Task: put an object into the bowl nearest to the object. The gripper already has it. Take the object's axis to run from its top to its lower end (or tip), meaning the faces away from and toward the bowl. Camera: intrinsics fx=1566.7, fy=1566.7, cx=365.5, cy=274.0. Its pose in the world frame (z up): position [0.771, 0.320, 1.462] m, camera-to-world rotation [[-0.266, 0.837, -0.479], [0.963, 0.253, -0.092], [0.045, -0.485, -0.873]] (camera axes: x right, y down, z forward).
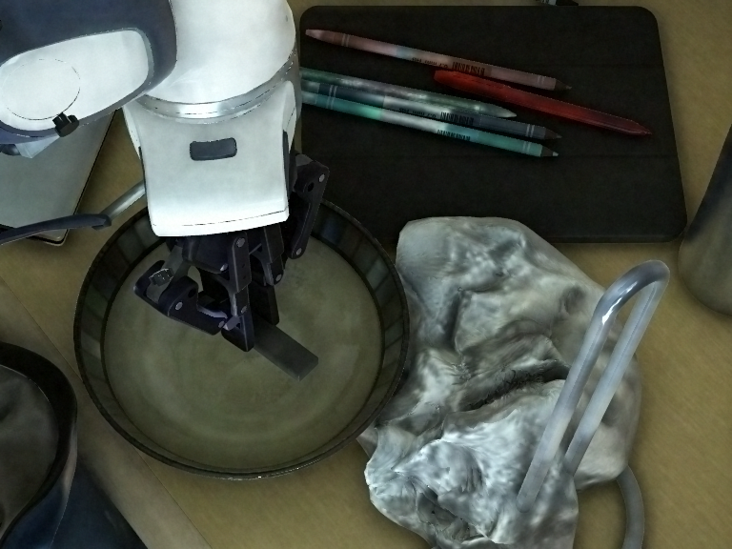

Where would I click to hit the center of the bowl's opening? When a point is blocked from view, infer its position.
(242, 321)
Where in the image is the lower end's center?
(263, 339)
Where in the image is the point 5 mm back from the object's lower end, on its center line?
(263, 334)
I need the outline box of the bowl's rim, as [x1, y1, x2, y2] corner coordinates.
[79, 183, 403, 472]
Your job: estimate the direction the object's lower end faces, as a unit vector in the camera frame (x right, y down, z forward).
[-0.02, 0.58, 0.81]
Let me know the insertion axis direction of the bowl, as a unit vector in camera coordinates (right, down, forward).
[-0.04, 0.49, 0.87]
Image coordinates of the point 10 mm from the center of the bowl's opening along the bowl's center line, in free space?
(242, 313)
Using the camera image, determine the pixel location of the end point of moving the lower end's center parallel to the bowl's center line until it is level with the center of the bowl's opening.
(263, 345)
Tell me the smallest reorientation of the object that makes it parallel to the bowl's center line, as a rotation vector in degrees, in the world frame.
[-3, 6, 0]
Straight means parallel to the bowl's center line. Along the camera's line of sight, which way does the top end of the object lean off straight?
Away from the camera
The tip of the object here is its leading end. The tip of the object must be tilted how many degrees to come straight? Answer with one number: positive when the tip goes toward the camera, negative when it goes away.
-7°
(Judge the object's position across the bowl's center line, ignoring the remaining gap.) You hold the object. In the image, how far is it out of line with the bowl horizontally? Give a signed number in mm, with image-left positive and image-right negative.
-12.0 mm
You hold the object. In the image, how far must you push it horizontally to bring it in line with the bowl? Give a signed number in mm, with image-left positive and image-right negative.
+12.0 mm
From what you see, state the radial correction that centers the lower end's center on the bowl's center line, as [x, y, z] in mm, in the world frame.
[-12.0, -17.0, 0.0]
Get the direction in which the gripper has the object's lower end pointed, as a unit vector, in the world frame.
[0.10, 0.05, -0.99]
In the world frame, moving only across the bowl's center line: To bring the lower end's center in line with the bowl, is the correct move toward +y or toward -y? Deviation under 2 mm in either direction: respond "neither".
-y
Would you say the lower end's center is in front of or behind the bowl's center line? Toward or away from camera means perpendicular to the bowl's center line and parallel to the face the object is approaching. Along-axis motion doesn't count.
in front
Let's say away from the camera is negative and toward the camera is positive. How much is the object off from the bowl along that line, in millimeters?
+17.0 mm
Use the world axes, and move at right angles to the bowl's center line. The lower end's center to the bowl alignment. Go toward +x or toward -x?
-x
